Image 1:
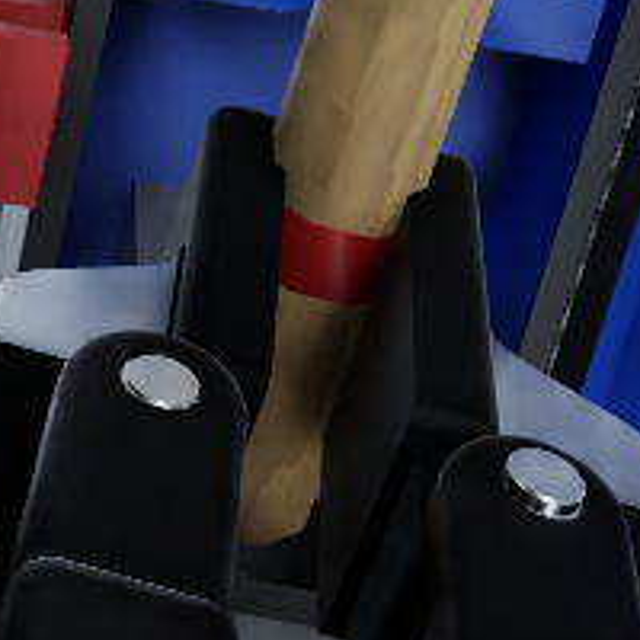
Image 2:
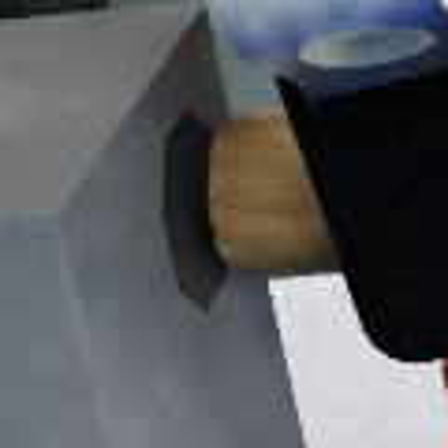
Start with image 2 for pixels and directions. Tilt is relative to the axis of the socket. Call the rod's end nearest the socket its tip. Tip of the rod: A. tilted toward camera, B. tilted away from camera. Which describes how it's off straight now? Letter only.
B

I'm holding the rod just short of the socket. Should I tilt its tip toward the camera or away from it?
Toward the camera.

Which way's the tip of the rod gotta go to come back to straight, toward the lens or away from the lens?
Toward

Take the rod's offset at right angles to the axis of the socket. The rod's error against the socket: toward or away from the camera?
Away

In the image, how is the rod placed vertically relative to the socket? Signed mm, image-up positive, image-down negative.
+1.0 mm

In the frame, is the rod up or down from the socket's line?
It's up from the line in the frame.

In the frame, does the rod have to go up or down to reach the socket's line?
It has to go down in the frame.
